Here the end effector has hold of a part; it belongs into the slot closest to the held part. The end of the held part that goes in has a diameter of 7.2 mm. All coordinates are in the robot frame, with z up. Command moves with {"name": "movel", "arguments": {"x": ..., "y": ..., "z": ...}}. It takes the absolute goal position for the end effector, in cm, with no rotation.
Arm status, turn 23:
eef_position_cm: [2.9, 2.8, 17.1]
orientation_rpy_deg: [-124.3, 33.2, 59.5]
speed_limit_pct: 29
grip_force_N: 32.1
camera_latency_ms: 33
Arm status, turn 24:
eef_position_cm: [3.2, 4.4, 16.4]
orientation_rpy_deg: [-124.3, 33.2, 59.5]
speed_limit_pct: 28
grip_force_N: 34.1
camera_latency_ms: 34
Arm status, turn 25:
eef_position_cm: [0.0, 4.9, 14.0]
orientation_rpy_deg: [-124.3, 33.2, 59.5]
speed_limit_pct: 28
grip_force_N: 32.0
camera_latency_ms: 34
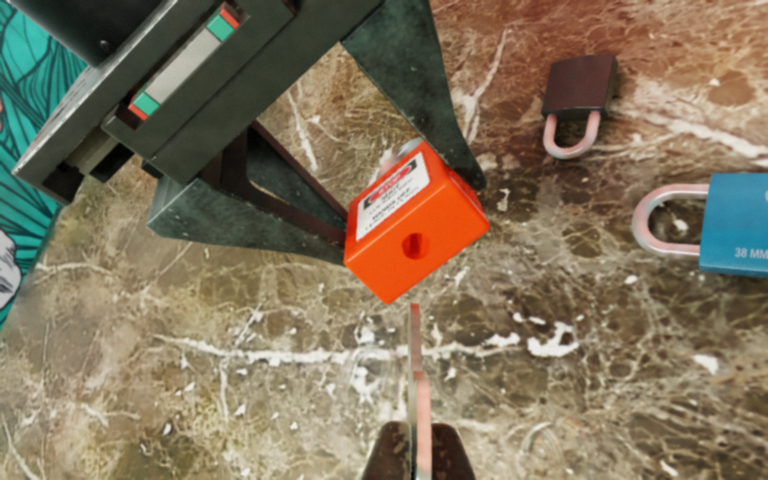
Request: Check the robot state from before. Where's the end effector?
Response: [0.0, 4.9, 14.0]
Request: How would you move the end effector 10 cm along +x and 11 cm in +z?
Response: {"name": "movel", "arguments": {"x": 10.0, "y": 4.9, "z": 25.0}}
